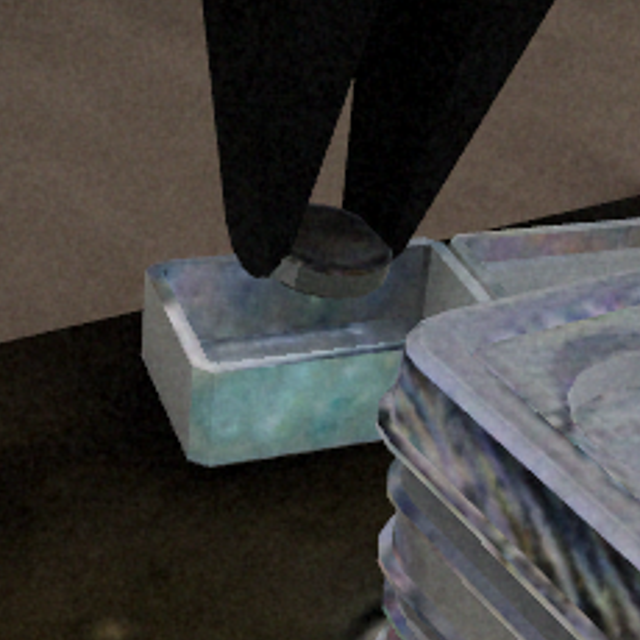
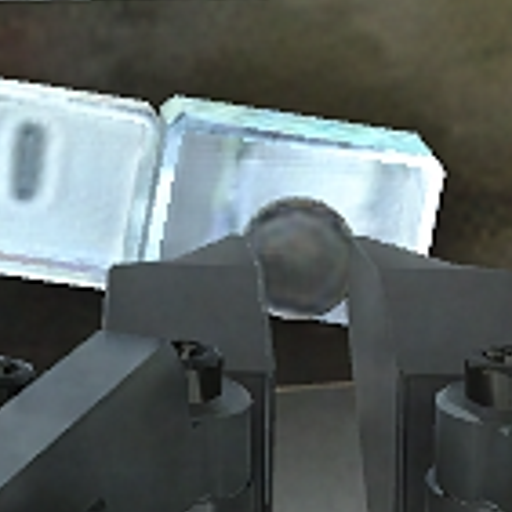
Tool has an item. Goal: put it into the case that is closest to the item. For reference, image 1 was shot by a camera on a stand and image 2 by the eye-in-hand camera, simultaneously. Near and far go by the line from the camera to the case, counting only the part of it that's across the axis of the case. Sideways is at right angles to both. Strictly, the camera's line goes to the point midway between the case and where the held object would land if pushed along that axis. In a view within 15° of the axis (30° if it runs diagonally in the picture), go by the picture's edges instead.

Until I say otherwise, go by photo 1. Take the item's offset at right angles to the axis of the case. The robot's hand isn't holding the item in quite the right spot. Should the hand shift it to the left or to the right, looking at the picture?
It should shift it to the right.
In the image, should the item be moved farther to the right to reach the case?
Yes
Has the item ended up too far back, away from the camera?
Yes
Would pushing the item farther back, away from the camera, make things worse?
Yes
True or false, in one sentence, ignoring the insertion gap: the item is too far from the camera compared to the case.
True, it is too far from the camera.
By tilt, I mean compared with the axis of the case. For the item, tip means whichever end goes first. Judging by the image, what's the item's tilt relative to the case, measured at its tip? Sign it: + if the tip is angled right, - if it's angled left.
-8°
